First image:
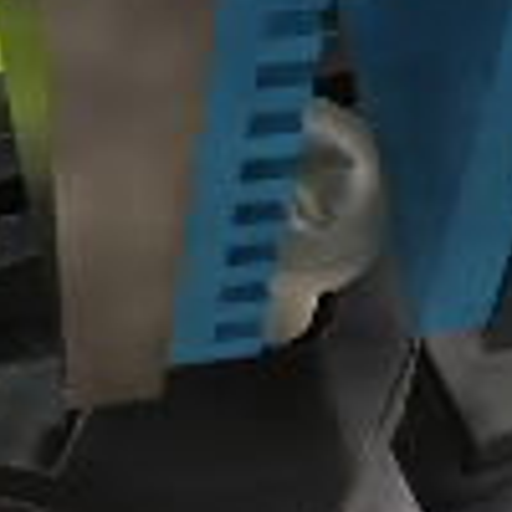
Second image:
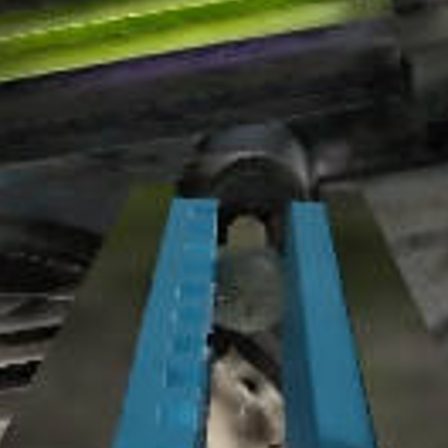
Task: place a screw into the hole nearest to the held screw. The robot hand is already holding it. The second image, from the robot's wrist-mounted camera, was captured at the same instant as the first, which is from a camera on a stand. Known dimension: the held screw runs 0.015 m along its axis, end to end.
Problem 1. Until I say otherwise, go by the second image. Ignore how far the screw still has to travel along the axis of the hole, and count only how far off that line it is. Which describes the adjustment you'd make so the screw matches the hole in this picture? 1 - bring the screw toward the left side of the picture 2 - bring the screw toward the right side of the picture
2
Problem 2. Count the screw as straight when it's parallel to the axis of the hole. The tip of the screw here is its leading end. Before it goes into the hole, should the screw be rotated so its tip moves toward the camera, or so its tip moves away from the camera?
It should be rotated so its tip moves away from the camera.
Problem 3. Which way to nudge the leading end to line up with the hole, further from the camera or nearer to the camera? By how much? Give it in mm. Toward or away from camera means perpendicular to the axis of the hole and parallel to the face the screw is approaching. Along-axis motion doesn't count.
0.6 mm nearer
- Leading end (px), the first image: [267, 307]
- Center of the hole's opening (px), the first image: [286, 302]
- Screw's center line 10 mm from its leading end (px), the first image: [284, 223]
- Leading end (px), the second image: [246, 232]
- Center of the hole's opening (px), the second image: [256, 225]
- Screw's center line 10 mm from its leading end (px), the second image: [245, 271]
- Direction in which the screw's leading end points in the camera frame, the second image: [-0.01, -0.37, 0.93]
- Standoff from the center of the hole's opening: 1.0 mm
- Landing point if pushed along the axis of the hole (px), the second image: [247, 229]
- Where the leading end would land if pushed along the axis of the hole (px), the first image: [266, 316]
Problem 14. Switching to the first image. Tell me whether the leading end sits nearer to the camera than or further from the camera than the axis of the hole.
Nearer
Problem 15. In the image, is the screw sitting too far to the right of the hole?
No
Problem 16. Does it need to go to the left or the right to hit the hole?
right
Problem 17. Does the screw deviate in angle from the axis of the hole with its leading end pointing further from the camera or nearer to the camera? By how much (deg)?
4° further
